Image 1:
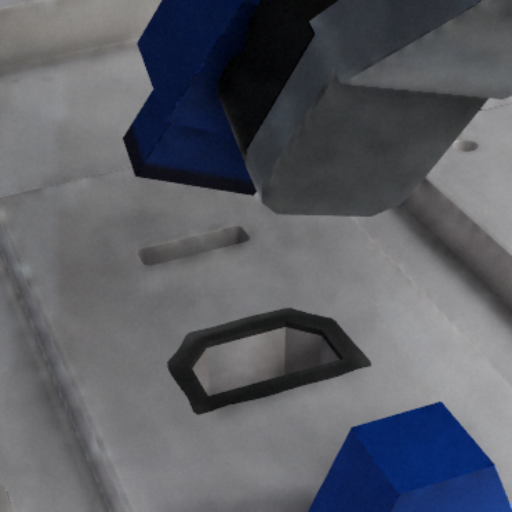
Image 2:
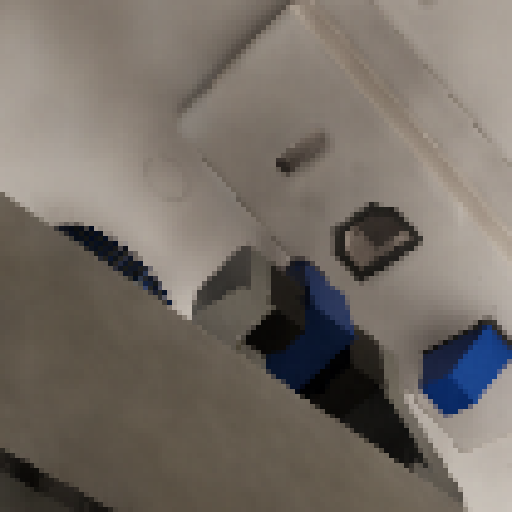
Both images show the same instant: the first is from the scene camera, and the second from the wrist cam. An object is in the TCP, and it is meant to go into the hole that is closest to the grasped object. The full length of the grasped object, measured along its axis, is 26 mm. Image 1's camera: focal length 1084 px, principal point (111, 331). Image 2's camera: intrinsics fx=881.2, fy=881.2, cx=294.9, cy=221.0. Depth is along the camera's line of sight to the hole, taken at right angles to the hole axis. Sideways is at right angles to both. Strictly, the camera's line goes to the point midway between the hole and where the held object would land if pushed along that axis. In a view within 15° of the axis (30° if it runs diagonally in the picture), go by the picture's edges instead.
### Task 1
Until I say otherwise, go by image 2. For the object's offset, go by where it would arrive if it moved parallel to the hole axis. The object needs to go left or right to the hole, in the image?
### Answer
Right

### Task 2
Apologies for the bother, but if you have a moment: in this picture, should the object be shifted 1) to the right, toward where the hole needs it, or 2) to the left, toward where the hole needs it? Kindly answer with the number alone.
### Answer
1

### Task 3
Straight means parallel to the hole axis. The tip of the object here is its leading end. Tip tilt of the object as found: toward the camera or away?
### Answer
As found, the tip is tilted 22° away from the camera.

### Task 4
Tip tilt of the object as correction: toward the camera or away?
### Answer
As correction, the tip should be tilted 22° toward the camera.

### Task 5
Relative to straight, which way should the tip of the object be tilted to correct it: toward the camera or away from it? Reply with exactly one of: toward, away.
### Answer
toward

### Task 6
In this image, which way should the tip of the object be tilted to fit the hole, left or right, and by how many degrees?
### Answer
Right, 24 degrees

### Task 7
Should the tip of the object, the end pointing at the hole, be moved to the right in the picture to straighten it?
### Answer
Yes
